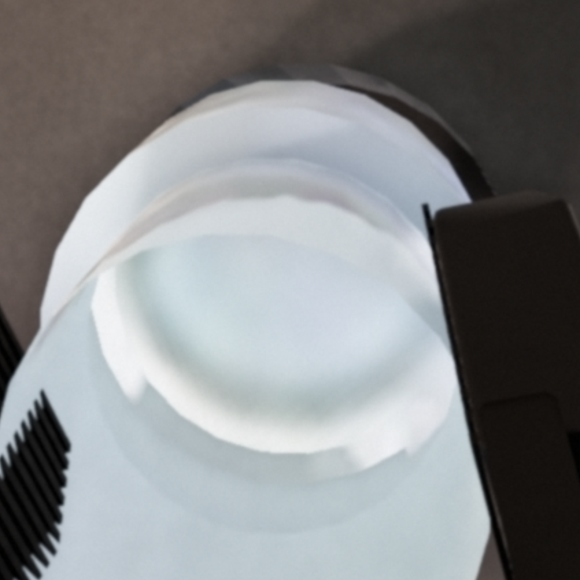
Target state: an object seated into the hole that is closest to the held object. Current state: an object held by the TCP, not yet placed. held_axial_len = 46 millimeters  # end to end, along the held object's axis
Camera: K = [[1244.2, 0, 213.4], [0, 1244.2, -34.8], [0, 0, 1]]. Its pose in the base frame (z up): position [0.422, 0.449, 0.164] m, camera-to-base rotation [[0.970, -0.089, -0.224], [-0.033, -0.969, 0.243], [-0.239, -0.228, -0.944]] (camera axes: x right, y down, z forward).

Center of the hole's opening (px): [294, 279]
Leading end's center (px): [286, 276]
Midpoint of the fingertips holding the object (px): [232, 308]
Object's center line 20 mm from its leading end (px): [268, 349]
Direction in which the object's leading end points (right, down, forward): [0.13, -0.04, 0.99]
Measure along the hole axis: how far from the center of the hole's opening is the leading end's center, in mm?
Can't tell exactly from nearly end-on: roughly 2 to 15 mm. A side view would help.
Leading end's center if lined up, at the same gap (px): [285, 279]
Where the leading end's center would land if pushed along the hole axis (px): [296, 276]
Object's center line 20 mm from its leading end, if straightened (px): [240, 278]
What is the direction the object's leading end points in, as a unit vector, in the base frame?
[-0.09, 0.27, -0.96]
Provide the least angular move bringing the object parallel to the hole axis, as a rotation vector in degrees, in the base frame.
[-16, -5, 0]
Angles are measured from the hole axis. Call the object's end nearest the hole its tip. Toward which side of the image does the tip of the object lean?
Left
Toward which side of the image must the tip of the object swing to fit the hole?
Right
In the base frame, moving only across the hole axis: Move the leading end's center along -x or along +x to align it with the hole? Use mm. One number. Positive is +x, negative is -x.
-0.1
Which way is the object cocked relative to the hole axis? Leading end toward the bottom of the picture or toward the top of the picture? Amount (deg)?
16 degrees up
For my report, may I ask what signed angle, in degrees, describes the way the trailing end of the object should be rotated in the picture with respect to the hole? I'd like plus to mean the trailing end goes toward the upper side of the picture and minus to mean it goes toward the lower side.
+16°
